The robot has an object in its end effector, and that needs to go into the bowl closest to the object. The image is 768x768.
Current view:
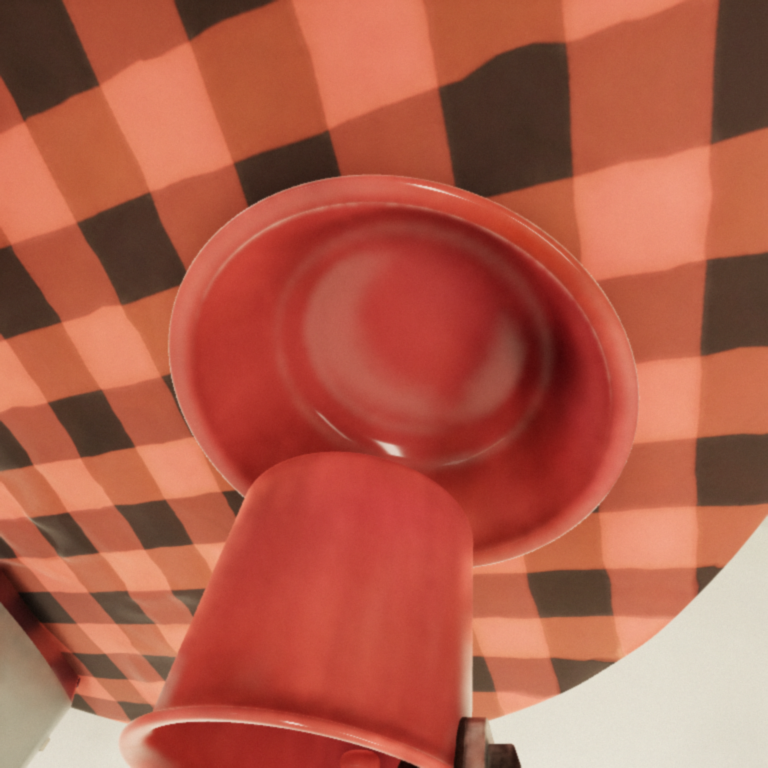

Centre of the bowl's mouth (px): (385, 418)
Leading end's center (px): (358, 525)
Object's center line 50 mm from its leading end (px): (327, 670)
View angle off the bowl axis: 40 degrees
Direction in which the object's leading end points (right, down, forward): [0.14, -0.64, 0.76]
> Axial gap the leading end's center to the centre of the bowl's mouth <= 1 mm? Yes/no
No
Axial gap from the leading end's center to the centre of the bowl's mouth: 21.9 mm
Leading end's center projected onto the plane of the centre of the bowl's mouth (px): (372, 482)
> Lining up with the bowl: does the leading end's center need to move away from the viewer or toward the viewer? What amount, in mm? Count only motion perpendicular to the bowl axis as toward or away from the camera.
Toward, 32.5 mm
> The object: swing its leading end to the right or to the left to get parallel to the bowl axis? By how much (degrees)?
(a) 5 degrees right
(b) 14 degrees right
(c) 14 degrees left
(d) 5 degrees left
a
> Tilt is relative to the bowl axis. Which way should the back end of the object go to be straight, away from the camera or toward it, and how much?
Toward the camera, 4 degrees.
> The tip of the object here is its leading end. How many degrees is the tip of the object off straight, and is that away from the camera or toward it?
4°, toward the camera
